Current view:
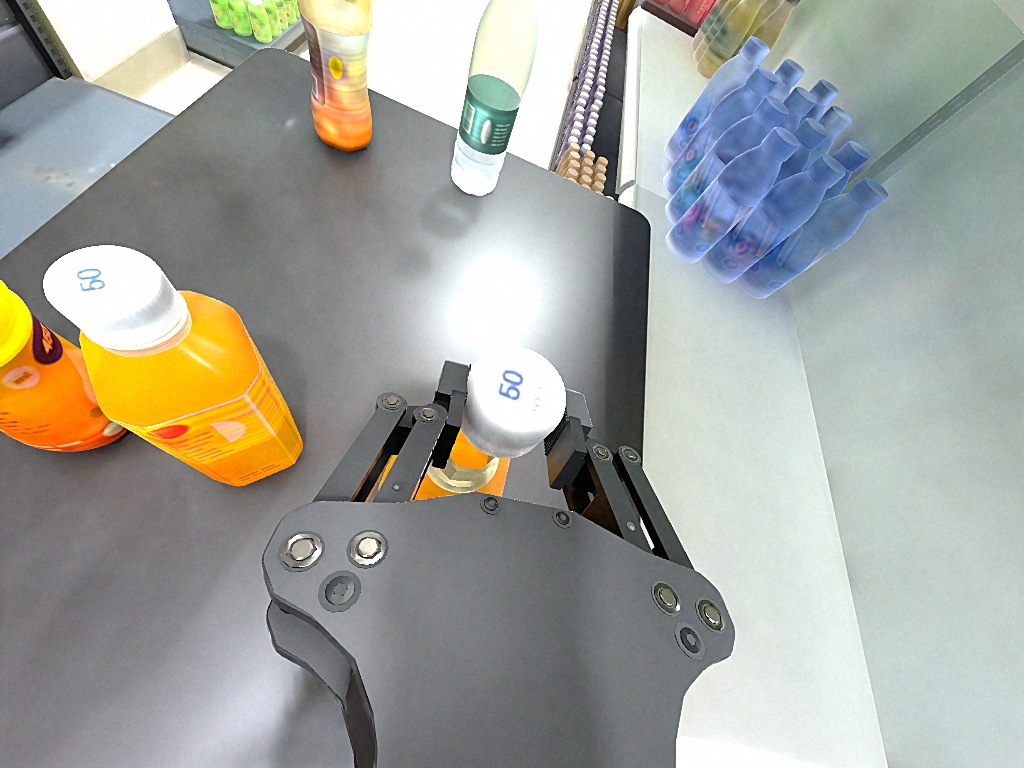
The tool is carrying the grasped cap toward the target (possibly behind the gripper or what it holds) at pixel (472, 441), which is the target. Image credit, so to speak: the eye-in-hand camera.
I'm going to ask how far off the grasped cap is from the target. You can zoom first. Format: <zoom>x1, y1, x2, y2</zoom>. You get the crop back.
<zoom>400, 340, 580, 520</zoom>
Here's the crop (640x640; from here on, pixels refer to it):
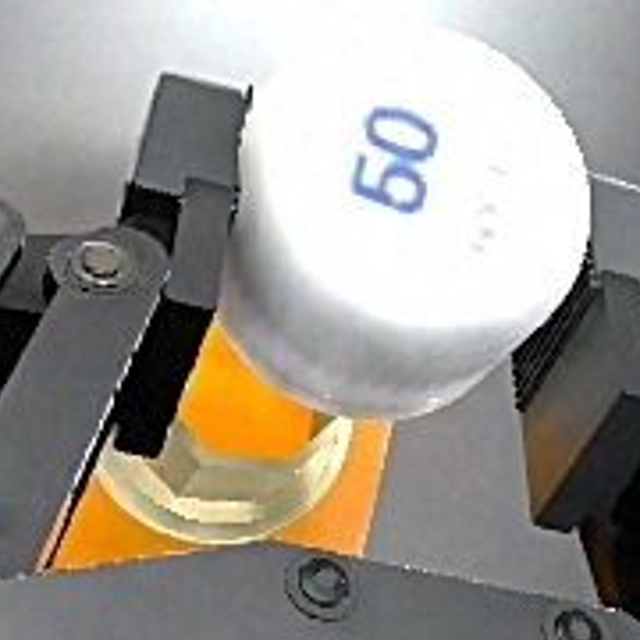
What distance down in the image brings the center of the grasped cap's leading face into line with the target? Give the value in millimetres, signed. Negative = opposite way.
2.7
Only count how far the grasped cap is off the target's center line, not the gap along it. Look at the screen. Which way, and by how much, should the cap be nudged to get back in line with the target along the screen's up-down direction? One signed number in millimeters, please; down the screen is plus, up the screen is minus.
+2.7 mm
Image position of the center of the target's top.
(256, 360)
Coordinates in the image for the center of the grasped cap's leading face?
(362, 261)
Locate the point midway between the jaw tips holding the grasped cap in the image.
(386, 178)
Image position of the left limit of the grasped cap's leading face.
(200, 243)
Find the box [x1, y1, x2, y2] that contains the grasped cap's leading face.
[199, 117, 515, 422]
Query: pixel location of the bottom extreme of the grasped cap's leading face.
(362, 421)
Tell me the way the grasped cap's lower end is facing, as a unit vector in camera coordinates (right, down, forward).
[-0.30, 0.44, 0.85]
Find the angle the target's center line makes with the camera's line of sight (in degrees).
21°
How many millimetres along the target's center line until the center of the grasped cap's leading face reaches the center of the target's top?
26.2 mm
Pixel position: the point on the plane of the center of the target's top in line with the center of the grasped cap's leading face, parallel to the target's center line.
(298, 341)
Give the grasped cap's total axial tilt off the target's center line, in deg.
2°
